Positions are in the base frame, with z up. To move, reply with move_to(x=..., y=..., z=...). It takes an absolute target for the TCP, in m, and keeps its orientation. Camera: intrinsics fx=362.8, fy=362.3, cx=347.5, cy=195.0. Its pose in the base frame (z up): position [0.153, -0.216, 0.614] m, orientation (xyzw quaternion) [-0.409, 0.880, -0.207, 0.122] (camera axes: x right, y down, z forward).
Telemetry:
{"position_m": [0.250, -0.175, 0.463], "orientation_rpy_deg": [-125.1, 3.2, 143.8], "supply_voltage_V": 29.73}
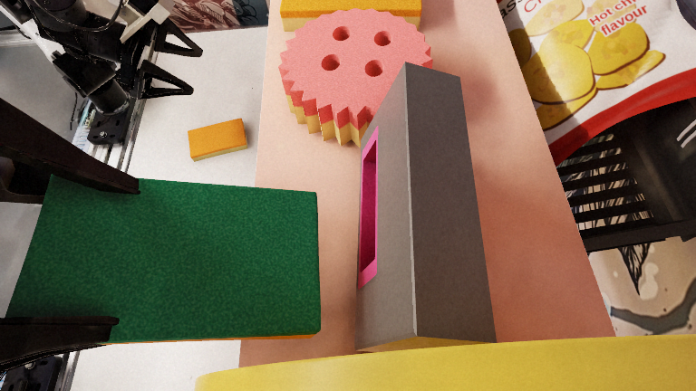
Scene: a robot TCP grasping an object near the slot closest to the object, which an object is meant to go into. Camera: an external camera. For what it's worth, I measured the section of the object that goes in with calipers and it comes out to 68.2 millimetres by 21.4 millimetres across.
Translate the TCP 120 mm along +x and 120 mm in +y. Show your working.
Now at [0.250, -0.175, 0.463]
Move by [0.120, 0.120, 0.000]
x: 0.250 + 0.120 = 0.370
y: -0.175 + 0.120 = -0.055
z: 0.463 + 0.000 = 0.463
=> move_to(x=0.370, y=-0.055, z=0.463)
